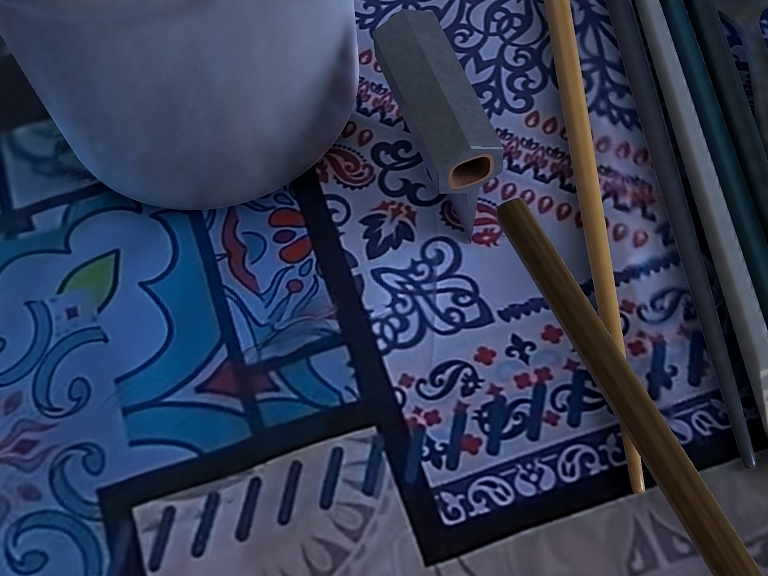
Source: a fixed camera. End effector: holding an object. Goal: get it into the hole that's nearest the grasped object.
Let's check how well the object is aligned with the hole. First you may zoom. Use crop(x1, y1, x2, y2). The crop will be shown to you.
crop(350, 60, 610, 320)
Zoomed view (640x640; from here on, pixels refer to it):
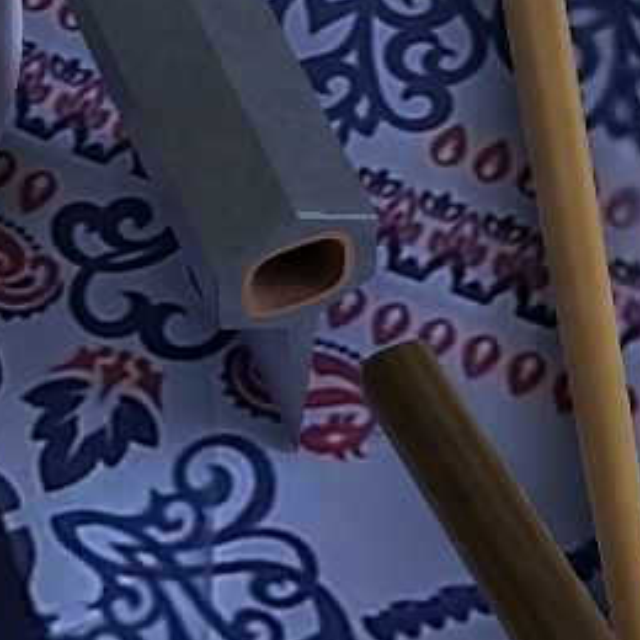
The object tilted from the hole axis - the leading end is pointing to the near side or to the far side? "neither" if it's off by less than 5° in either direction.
Far side
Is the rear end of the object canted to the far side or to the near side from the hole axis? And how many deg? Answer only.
Near side, 10.1°
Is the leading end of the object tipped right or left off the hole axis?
Left
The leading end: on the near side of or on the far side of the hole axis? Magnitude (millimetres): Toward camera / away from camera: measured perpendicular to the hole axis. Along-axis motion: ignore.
Near side, 2 mm
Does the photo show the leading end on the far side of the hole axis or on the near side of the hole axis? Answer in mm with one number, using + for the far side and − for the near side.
-2
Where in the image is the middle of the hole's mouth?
[298, 275]
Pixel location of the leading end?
[392, 366]
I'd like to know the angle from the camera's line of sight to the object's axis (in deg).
51.5°
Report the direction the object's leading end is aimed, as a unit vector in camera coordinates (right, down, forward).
[-0.34, -0.71, 0.62]
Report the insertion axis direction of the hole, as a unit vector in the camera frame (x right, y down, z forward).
[-0.34, -0.82, 0.46]
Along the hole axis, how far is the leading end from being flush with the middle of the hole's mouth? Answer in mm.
14 mm
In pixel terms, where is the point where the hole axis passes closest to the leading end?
[356, 394]
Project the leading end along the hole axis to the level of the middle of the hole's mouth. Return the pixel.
[332, 247]
